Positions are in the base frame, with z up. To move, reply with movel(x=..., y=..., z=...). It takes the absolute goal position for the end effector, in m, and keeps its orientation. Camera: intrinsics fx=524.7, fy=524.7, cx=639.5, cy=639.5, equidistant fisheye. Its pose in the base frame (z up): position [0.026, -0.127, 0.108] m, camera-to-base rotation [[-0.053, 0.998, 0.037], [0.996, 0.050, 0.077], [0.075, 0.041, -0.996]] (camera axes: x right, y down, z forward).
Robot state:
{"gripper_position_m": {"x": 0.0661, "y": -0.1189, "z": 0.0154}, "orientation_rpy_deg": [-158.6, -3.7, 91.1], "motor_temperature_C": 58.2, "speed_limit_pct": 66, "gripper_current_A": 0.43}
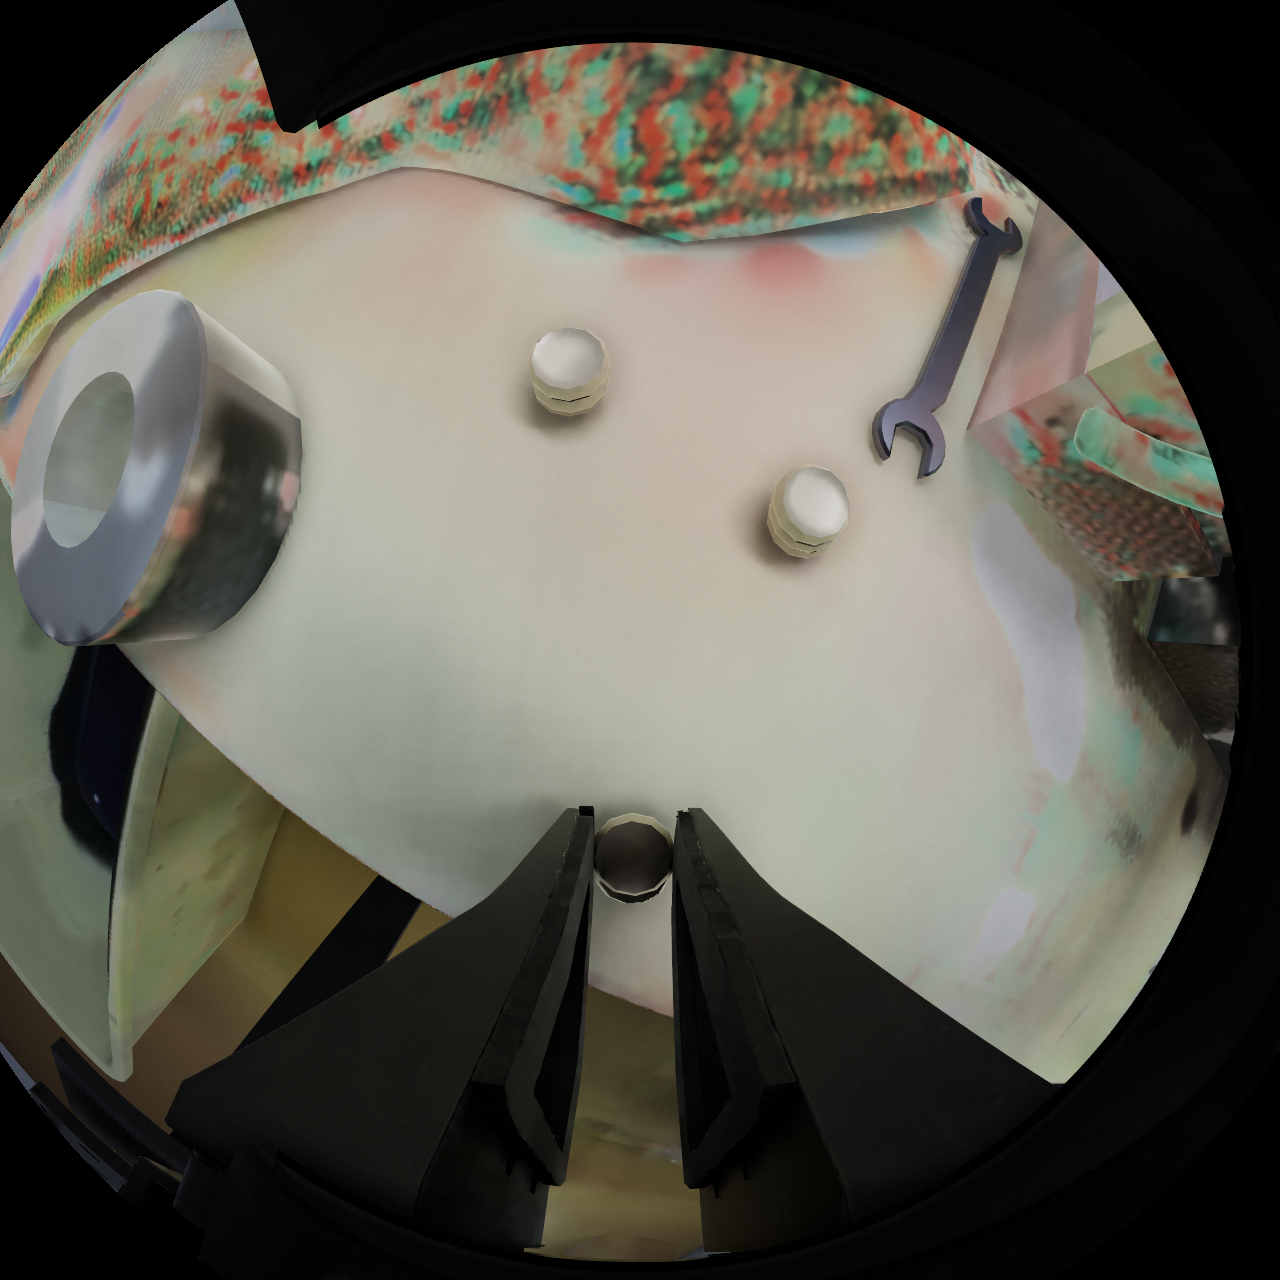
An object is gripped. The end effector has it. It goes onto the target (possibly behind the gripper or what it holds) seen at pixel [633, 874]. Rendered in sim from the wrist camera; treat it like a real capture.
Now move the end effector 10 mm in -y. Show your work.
Now at {"x": 0.0661, "y": -0.1189, "z": 0.0154}
Move by {"x": 0.0000, "y": -0.0100, "z": 0.0000}
x: 0.0661 + 0.0000 = 0.0661
y: -0.1189 - 0.0100 = -0.1289
z: 0.0154 + 0.0000 = 0.0154
Answer: movel(x=0.0661, y=-0.1289, z=0.0154)

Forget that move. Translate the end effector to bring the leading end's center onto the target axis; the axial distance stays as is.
movel(x=0.0735, y=-0.1182, z=0.0154)
